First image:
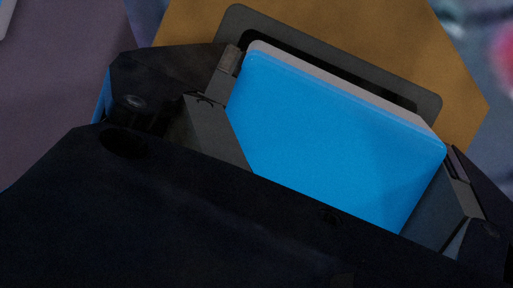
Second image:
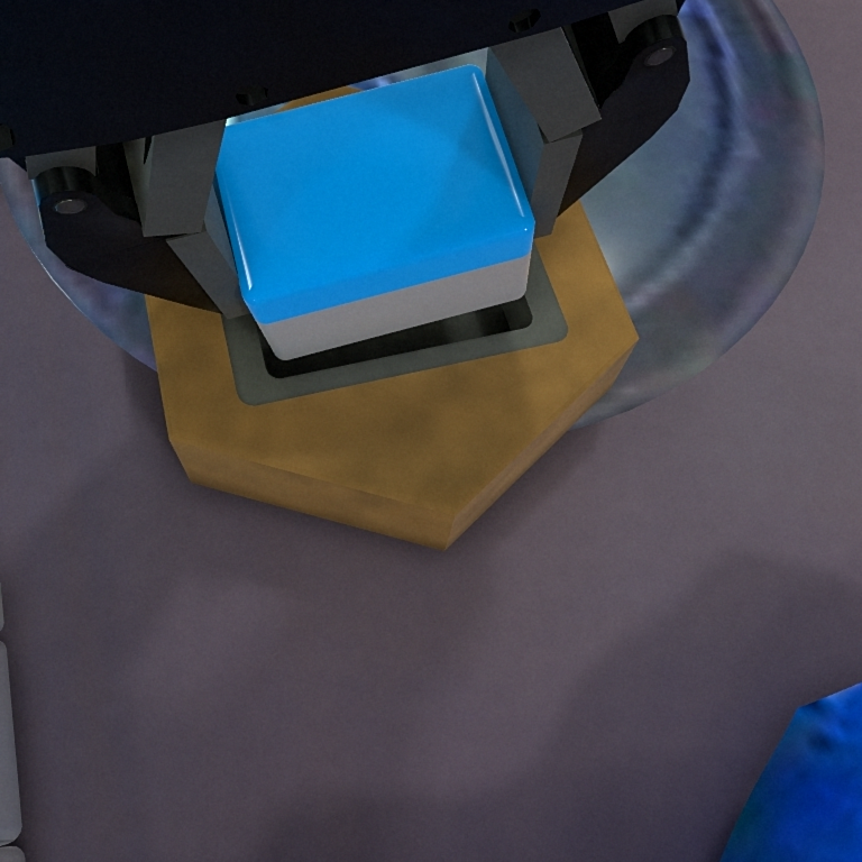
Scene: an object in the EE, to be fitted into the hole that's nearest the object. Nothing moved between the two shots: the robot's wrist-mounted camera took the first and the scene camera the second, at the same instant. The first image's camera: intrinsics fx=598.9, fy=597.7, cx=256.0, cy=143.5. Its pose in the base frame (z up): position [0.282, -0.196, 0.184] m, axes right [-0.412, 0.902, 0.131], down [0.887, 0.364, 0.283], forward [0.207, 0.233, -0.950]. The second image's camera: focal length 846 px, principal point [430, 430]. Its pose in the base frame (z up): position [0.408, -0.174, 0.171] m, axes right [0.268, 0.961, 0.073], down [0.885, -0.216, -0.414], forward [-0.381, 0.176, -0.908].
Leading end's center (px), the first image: [309, 136]
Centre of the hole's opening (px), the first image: [305, 132]
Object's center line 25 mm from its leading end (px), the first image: [315, 167]
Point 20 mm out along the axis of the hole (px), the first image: [321, 152]
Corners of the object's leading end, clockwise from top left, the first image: [253, 35], [425, 117], [361, 228], [198, 154]
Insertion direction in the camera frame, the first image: [-0.13, -0.28, 0.95]
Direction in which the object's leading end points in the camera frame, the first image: [0.04, -0.30, 0.95]
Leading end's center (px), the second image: [381, 252]
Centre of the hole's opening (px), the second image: [381, 270]
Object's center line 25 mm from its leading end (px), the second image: [367, 181]
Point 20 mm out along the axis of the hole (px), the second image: [383, 208]
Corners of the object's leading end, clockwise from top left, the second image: [242, 209], [478, 148], [528, 298], [277, 365]
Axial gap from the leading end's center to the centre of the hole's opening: 6 mm
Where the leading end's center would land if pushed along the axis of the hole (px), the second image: [381, 269]
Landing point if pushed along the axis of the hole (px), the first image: [305, 131]
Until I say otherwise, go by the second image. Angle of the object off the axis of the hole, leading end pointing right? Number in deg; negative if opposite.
6.7
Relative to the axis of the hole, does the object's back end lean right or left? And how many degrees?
Left, 6.7°
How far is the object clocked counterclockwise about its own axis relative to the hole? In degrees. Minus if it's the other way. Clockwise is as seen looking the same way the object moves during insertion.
-0.5
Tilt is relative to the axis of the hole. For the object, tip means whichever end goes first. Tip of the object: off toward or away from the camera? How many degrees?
Away, 7.1°
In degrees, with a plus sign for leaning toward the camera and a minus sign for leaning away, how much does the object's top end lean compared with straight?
+7.1°
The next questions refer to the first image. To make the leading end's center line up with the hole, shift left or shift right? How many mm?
0 mm
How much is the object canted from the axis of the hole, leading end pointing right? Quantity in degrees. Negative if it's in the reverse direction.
9.7
